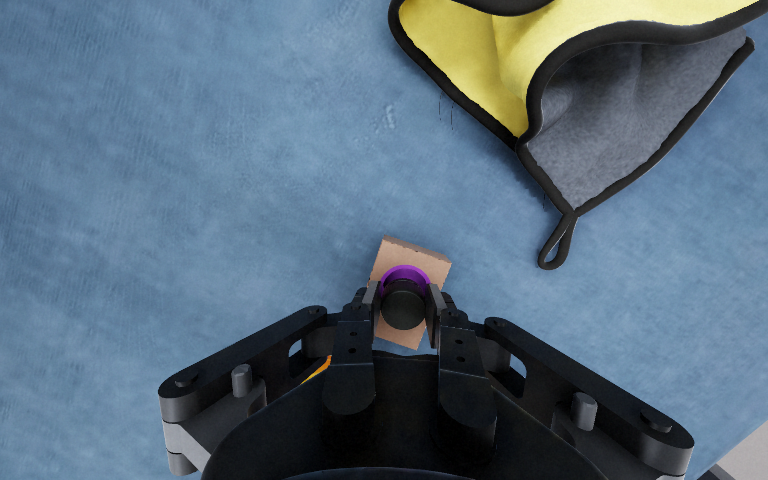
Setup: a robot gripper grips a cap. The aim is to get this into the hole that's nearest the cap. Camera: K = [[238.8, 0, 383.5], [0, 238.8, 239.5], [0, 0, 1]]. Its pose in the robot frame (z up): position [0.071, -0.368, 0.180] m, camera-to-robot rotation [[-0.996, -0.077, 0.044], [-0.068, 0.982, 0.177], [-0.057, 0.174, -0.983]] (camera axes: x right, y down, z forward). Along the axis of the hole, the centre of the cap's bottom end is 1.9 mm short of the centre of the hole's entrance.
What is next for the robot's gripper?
Tilt the cap's back end 5 degrees toward the camera, pivoting on its leading end. Shift the cap 2 mm right and 4 mm toward the camera. Then slide it straight in.

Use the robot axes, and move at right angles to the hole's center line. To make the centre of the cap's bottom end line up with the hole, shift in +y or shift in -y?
-y

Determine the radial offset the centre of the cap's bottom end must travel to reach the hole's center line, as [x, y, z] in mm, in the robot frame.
[-1.1, -4.5, 0.0]

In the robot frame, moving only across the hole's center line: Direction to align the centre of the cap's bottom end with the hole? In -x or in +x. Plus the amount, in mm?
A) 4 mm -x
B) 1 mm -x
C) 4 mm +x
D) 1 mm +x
B

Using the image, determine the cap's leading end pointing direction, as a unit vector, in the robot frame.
[0.01, -0.08, -1.00]
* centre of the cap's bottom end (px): (402,297)
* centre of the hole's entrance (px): (405,290)
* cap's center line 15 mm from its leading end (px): (403,309)
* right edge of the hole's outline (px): (427,289)
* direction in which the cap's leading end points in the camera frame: [0.06, -0.26, 0.97]
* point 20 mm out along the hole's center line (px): (406,302)
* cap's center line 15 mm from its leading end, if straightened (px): (403,307)
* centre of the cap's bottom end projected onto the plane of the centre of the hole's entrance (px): (402,296)
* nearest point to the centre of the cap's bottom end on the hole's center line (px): (405,291)
